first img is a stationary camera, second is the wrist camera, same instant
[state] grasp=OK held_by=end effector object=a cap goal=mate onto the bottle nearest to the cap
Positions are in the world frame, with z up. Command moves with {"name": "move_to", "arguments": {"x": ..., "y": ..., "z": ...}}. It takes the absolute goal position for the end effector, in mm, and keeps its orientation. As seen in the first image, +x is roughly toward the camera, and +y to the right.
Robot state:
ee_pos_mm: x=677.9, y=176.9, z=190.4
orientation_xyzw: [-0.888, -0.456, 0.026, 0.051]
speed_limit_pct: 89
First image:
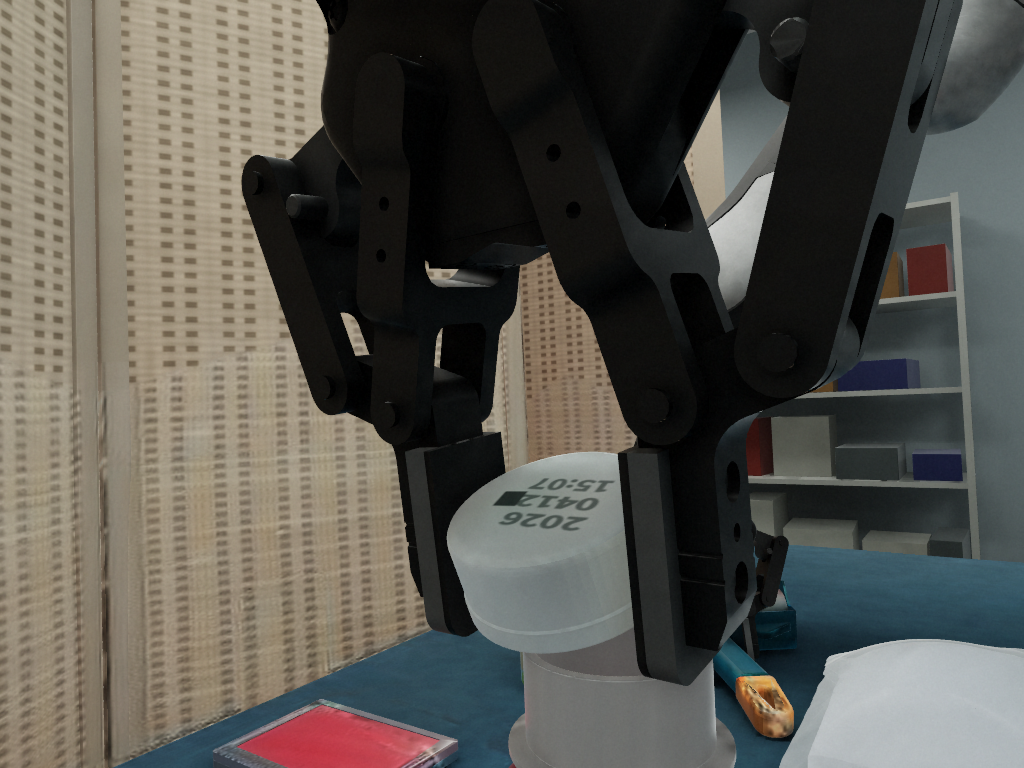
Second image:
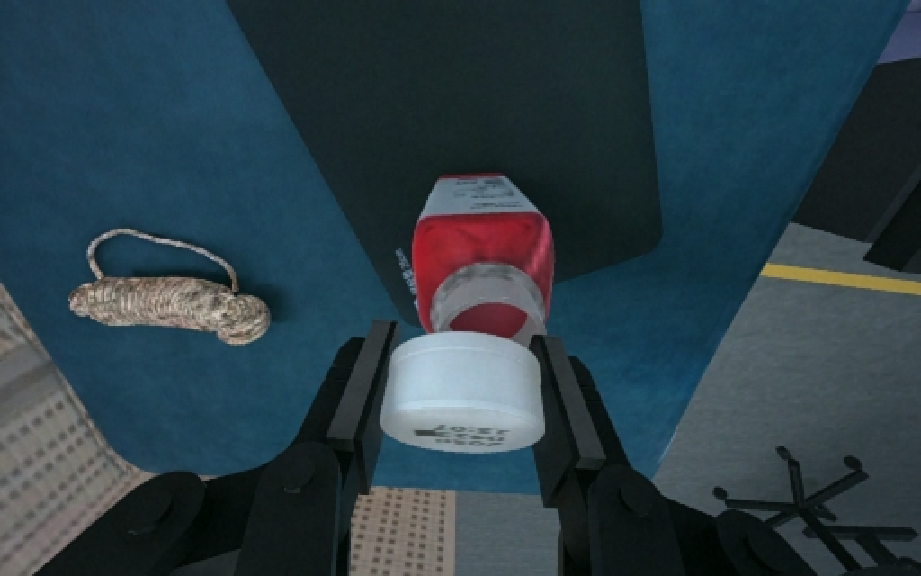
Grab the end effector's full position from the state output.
x=677.9, y=176.9, z=190.4
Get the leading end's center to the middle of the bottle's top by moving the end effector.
{"name": "move_to", "arguments": {"x": 682.4, "y": 184.0, "z": 179.5}}
